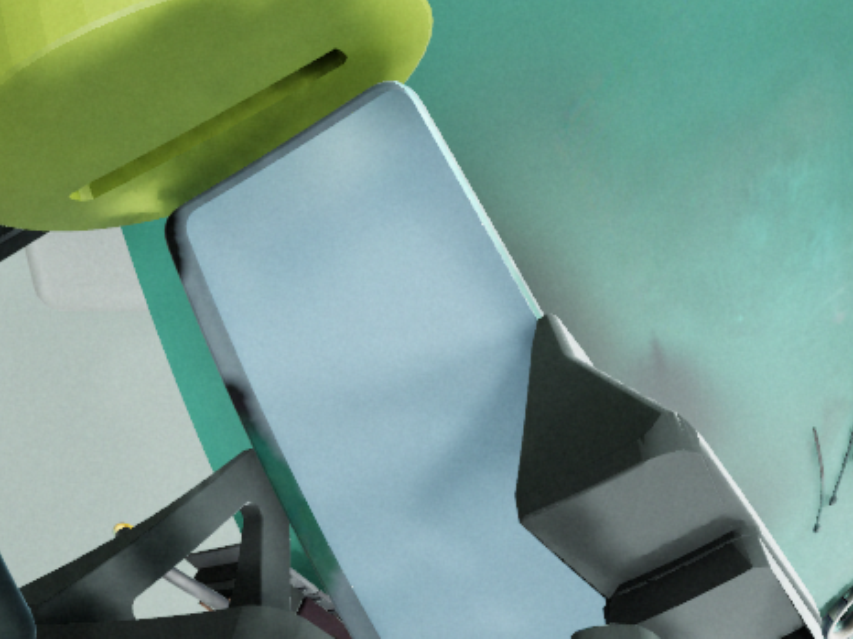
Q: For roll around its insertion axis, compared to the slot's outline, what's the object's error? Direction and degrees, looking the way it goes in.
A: Counterclockwise 8°
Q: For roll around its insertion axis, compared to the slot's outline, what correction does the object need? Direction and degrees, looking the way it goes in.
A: Clockwise 8°
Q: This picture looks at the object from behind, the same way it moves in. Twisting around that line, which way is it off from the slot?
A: Counterclockwise.
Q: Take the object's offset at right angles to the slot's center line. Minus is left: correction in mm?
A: -15 mm
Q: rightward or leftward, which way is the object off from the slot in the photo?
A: rightward
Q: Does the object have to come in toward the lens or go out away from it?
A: in
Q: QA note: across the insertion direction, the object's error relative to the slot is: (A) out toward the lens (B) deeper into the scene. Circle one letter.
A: B
